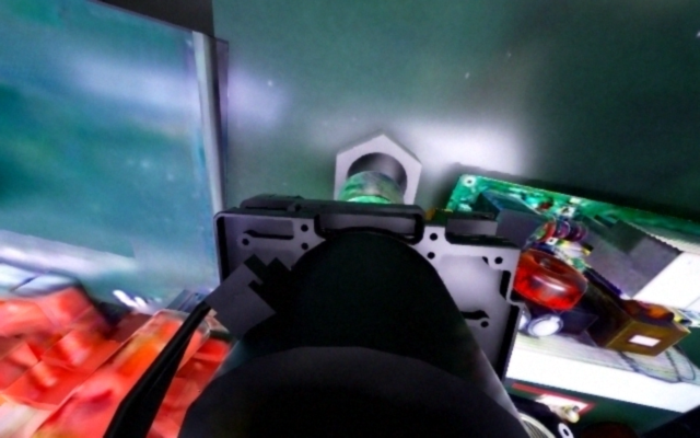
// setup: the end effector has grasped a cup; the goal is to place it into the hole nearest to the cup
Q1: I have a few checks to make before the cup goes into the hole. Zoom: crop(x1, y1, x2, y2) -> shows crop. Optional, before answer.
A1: crop(300, 140, 430, 270)
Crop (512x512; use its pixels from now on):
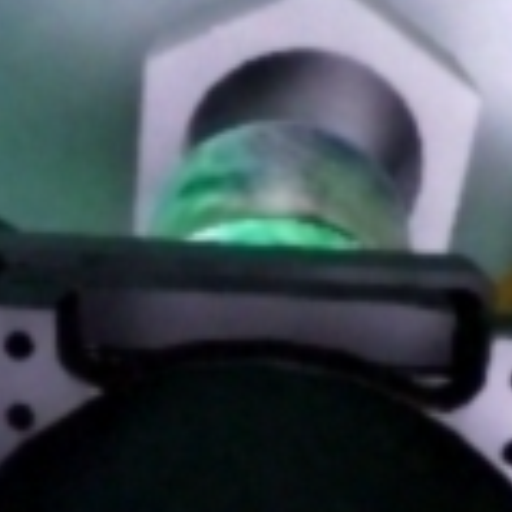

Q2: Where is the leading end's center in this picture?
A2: [277, 244]

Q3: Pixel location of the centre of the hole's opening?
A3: [299, 172]

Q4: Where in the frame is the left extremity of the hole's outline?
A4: [178, 174]

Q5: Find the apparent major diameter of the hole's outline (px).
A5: 246

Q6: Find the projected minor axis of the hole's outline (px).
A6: 231

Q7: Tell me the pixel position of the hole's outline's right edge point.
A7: [423, 170]

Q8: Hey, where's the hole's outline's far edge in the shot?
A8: [298, 281]

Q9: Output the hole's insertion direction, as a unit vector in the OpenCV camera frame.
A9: [0.09, -0.47, 0.88]

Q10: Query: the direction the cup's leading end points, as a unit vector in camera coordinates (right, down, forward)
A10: [0.11, -0.48, 0.87]

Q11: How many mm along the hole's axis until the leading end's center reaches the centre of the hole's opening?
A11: Can't tell exactly from this far: roughly 7 to 31 mm. A closer look would settle it.

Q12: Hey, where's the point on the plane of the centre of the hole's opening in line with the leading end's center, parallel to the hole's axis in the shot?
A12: [278, 202]

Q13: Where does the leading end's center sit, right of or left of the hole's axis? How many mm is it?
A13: 5 mm left

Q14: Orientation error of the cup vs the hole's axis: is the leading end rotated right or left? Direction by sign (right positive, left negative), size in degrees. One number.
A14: 1

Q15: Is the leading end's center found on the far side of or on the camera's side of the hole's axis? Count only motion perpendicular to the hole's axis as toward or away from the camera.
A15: Far side

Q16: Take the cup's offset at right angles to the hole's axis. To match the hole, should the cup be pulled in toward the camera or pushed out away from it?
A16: Pulled in
